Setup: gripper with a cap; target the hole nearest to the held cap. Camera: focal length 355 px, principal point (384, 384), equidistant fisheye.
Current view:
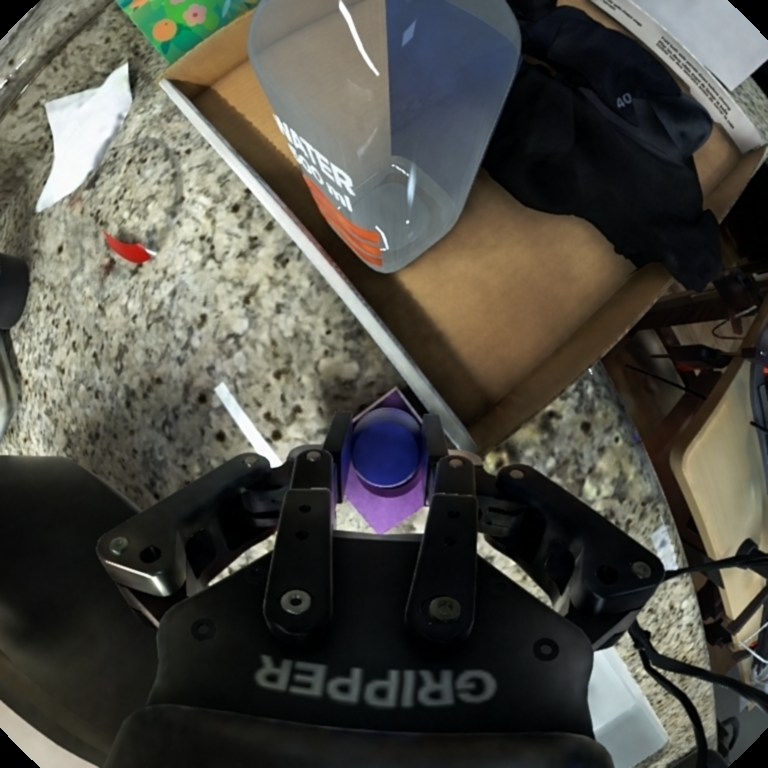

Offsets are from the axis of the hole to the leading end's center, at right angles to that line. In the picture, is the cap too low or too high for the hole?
It's too high in the picture.
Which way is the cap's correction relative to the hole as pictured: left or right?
Right
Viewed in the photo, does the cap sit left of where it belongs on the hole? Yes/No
Yes
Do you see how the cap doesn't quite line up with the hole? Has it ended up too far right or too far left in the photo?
It's ended up too far left.
